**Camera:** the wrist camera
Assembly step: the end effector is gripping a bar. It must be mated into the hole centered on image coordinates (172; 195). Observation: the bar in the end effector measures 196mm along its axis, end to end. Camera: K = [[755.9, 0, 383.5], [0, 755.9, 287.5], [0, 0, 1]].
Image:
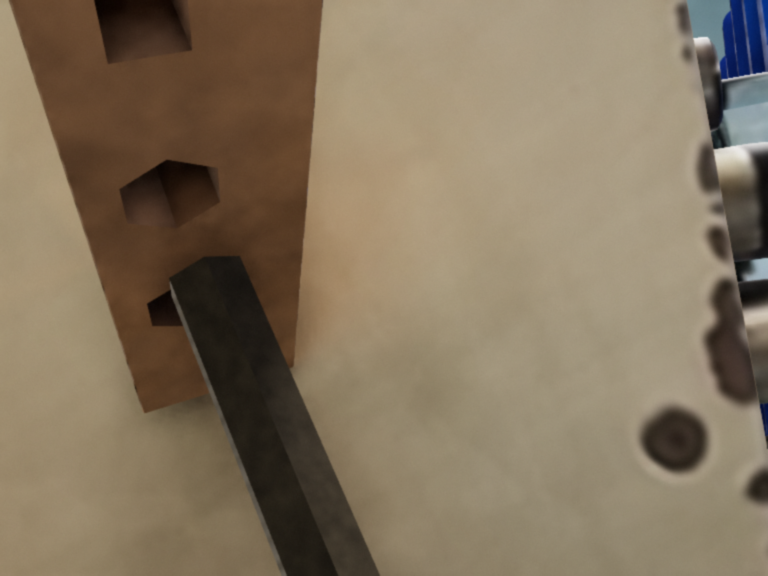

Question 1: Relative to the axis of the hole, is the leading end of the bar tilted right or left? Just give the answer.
left
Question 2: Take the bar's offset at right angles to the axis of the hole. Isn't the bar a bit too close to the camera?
No
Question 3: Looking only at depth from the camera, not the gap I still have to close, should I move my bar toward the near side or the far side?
Toward the near side.
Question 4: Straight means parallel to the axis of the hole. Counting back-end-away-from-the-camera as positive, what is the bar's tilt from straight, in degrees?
7 degrees
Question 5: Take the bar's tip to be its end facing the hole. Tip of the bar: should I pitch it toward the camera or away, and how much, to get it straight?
Away, 7°
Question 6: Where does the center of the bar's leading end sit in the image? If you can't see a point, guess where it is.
[205, 276]
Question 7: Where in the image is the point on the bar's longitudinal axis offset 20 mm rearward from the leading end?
[265, 421]
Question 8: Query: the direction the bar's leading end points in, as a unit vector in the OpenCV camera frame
[-0.43, -0.84, 0.34]
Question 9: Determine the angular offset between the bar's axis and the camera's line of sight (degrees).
64 deg
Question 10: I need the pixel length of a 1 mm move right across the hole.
8.8
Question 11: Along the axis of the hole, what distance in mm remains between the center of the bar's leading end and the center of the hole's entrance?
5.9 mm
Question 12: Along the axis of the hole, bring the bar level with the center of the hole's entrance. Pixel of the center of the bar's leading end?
[192, 239]
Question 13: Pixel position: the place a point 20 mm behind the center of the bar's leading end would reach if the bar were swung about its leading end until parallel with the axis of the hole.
[256, 418]
